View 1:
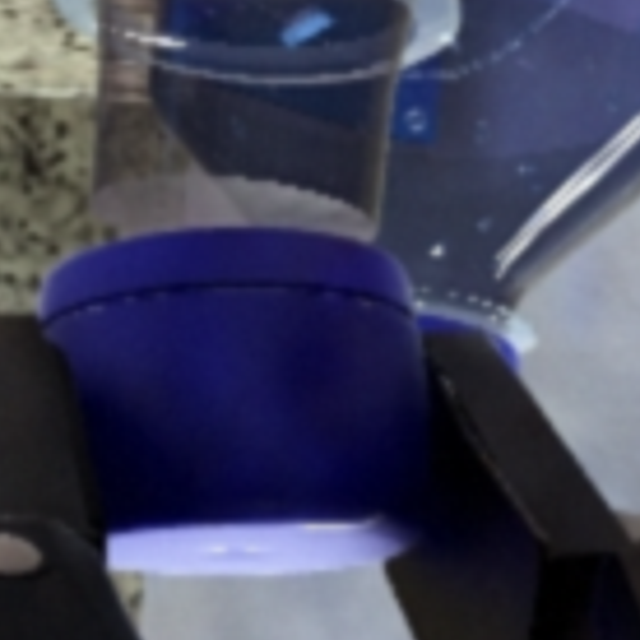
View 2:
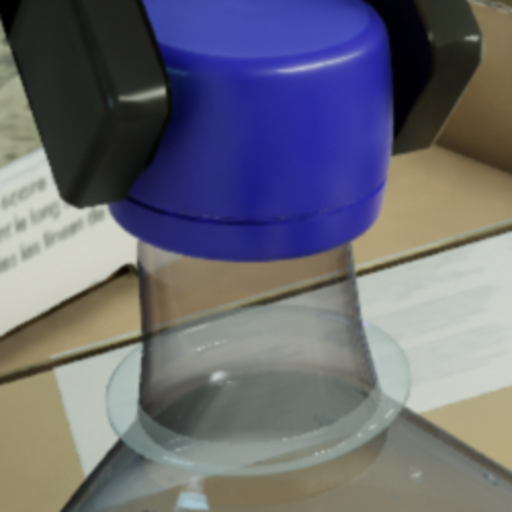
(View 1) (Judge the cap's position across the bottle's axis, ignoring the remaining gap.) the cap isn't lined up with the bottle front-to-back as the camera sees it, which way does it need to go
forward, toward the camera
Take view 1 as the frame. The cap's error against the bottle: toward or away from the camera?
Away
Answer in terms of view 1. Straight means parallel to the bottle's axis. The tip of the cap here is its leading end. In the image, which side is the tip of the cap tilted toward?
Left
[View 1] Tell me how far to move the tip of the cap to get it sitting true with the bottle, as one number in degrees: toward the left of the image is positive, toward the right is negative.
-8°
